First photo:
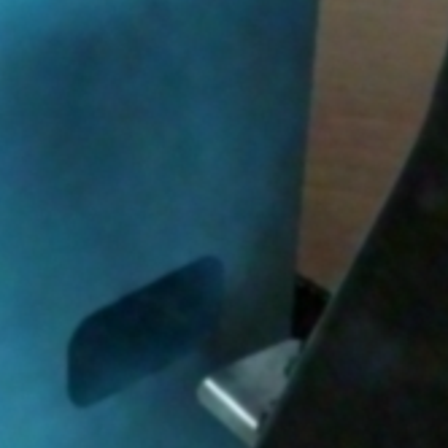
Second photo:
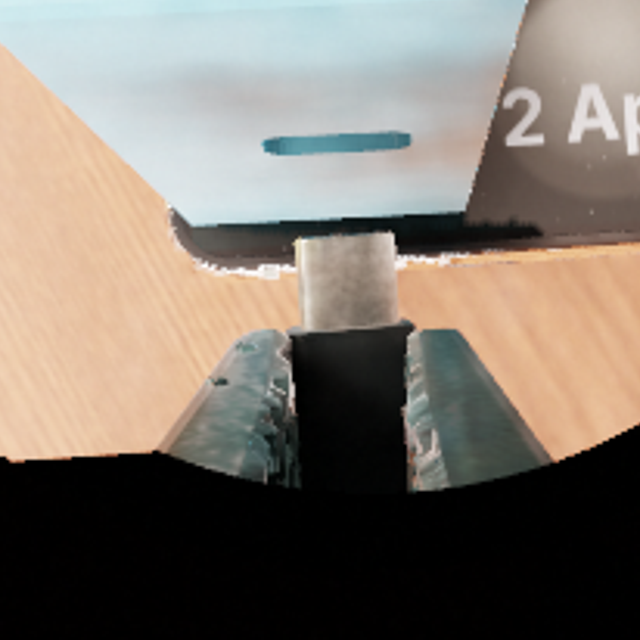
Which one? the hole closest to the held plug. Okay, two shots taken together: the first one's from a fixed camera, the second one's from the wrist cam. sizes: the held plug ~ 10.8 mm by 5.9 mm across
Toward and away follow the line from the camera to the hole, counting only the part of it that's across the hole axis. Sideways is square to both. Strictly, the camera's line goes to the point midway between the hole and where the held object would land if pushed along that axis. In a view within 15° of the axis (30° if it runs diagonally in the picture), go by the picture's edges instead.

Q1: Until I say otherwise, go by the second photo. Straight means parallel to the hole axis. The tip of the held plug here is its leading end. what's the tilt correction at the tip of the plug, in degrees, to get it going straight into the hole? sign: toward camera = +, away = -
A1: -12.1°

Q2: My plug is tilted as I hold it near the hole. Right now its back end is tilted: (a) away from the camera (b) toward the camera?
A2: a

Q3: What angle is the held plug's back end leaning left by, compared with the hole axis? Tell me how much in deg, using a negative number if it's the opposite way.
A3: -1.0

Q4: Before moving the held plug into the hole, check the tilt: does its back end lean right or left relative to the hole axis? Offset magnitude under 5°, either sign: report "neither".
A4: neither

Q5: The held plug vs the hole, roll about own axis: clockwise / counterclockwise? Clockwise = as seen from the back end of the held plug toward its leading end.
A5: clockwise

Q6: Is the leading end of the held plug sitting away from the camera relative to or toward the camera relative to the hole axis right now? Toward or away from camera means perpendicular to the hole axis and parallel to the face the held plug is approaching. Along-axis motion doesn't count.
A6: toward

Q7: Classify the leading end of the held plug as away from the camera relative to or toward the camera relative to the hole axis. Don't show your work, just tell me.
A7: toward

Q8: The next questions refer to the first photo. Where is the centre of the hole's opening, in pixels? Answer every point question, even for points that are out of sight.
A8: [146, 332]

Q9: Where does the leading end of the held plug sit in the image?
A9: [246, 366]

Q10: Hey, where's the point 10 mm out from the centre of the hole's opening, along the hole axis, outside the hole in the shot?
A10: [266, 410]

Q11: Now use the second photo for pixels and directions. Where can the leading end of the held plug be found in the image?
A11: [344, 235]

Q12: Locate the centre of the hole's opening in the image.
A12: [337, 143]

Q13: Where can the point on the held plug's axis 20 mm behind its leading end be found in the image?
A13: [359, 472]

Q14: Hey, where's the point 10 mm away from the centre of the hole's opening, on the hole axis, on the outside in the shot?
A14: [342, 262]

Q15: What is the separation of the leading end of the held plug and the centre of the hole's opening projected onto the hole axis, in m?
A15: 0.0080 m

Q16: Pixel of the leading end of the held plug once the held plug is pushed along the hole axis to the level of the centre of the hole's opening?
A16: [339, 138]

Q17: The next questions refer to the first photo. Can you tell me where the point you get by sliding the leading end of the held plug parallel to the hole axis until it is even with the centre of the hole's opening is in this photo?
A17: [150, 305]

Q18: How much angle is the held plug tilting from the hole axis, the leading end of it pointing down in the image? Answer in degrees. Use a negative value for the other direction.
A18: -7.4

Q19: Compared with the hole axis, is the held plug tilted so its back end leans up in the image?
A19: no
